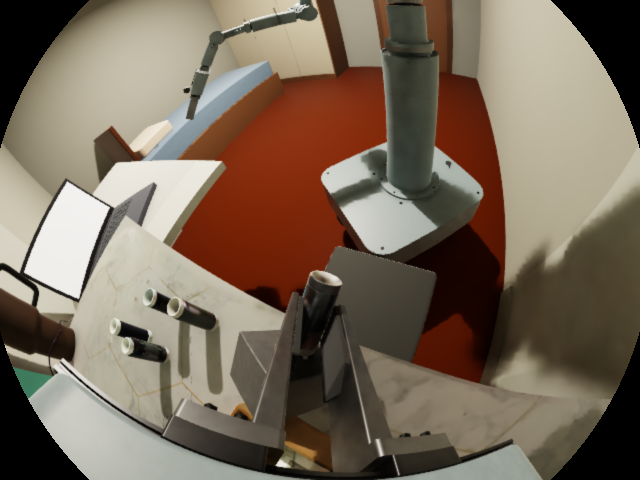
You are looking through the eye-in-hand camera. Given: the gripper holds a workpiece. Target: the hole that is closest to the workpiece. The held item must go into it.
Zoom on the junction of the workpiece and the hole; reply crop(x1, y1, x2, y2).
crop(240, 270, 360, 390)
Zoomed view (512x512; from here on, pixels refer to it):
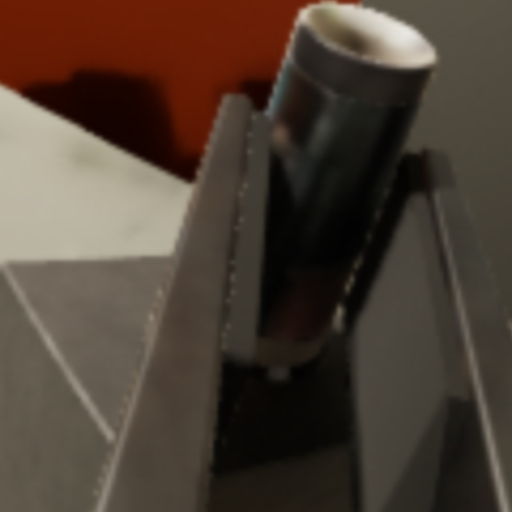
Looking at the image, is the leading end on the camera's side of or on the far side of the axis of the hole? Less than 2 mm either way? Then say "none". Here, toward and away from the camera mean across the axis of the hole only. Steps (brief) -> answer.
Leading end at (262, 325), hole at (256, 333)
Gap along the axis ≈ 1.9 mm
Pushed straight in, it lands at (258, 335)
Its miss has a component of 1.2 px towards the camera
Scale that way ≈ 3.49 px/mm
Offset = 1.2 / 3.49 = 0.3 mm
So: none
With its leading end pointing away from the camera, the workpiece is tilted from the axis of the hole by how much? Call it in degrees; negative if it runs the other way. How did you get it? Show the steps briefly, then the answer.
If it were straight, the workpiece would be seen about 57° from end-on
It's seen about 51° from end-on
Its tail end leans 57 - 51 = 6° towards the camera, so its leading end points away from the camera
So: 6
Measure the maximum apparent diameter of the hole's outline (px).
150 px
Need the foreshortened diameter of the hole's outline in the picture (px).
80 px
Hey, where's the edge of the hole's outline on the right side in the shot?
(327, 359)
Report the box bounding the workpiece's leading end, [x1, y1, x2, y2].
[201, 286, 322, 369]
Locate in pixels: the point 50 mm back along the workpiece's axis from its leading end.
(366, 45)
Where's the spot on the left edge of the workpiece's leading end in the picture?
(203, 303)
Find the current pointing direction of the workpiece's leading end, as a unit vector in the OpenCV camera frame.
[-0.31, 0.93, 0.21]
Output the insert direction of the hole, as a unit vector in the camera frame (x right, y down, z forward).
[-0.33, 0.94, 0.12]
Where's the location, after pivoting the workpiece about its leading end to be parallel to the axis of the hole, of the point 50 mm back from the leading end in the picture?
(374, 36)
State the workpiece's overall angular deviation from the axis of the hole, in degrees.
5 degrees
